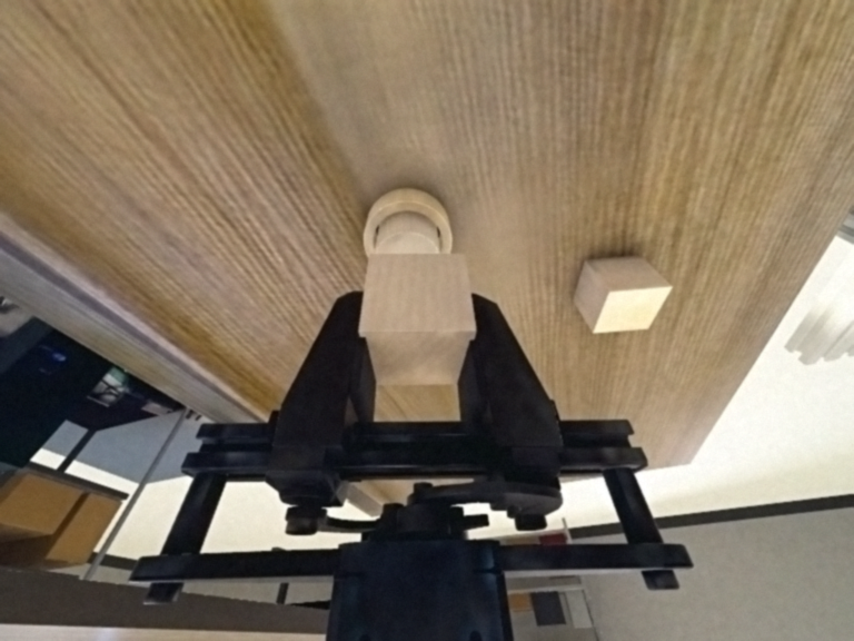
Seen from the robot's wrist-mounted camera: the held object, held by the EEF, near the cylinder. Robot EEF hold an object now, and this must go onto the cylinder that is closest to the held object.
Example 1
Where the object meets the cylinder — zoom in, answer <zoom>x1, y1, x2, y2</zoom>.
<zoom>270, 150, 530, 410</zoom>
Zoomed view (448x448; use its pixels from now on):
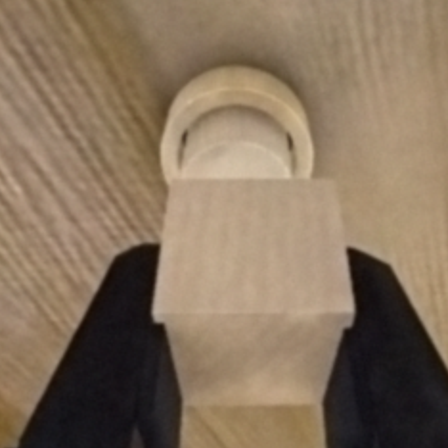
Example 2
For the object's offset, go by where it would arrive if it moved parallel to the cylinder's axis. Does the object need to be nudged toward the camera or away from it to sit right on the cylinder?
Away from it
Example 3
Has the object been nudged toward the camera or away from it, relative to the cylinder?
Toward it
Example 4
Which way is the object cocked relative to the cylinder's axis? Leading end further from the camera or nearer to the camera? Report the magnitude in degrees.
9° nearer
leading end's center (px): [253, 236]
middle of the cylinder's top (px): [236, 195]
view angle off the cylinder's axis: 33°
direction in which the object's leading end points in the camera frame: [-0.02, -0.79, 0.61]
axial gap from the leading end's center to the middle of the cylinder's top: 3.0 cm
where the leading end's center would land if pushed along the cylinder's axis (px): [252, 160]
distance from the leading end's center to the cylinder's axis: 1.1 cm
